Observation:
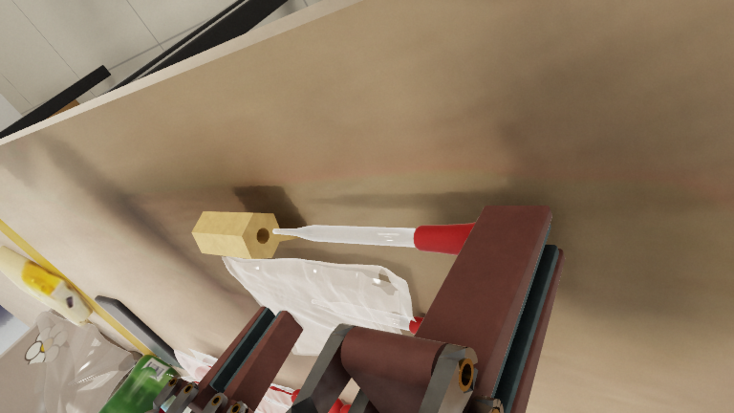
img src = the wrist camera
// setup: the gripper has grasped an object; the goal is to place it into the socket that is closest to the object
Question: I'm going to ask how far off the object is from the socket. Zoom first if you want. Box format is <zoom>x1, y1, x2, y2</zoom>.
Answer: <zoom>230, 160, 330, 260</zoom>
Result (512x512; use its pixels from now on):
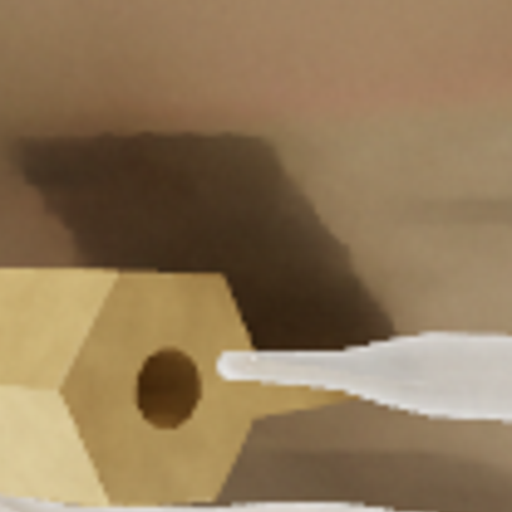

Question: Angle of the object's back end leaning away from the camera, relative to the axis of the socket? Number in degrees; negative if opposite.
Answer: +1

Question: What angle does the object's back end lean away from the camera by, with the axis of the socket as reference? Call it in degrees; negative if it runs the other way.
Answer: +1

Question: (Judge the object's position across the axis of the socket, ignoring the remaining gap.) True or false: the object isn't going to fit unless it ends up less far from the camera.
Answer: False

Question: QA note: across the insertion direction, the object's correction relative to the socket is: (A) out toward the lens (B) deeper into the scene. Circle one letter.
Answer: B

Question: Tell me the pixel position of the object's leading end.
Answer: (229, 364)

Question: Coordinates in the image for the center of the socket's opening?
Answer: (168, 388)

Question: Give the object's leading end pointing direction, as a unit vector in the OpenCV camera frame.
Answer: [-0.79, 0.00, 0.62]

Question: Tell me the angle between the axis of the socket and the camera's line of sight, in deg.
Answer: 39 degrees

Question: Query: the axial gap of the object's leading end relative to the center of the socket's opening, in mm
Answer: 10.3 mm

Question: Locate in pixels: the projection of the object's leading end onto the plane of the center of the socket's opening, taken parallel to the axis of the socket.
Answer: (156, 360)

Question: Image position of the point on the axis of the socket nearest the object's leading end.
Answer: (241, 394)
